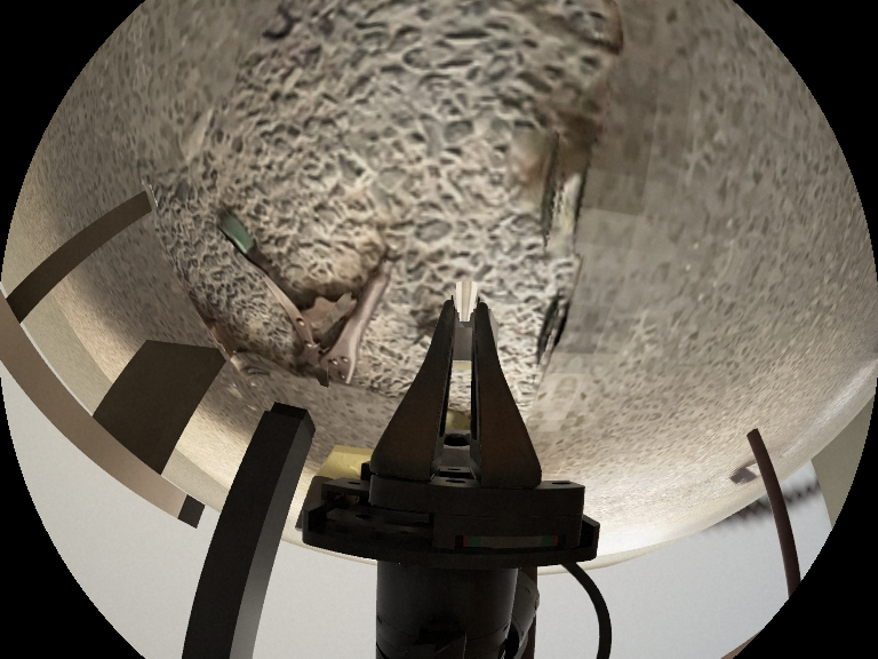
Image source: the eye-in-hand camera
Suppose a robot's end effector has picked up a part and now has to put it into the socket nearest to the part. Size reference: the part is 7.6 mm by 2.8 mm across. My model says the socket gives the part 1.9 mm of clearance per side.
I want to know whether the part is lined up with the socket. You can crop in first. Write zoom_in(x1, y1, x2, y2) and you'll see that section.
zoom_in(390, 270, 510, 390)
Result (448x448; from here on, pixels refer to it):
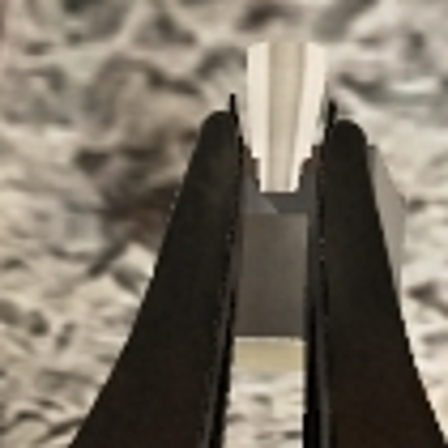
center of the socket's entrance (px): [280, 193]
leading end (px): [278, 182]
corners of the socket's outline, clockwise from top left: [246, 172], [319, 173], [316, 215], [243, 214]
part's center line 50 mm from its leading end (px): [284, 97]
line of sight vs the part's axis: 11°
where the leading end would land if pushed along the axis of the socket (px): [279, 183]
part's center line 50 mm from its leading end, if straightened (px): [182, 59]
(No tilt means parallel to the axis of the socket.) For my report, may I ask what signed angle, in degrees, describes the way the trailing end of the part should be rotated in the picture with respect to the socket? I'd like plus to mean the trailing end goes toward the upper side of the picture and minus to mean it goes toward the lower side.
+6°
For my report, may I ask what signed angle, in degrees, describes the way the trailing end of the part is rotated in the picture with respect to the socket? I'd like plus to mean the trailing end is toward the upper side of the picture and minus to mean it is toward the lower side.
-6°
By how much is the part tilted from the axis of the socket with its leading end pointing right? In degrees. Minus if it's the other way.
-13
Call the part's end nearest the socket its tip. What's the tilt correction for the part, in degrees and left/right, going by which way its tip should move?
13° right
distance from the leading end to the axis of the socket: 2 mm
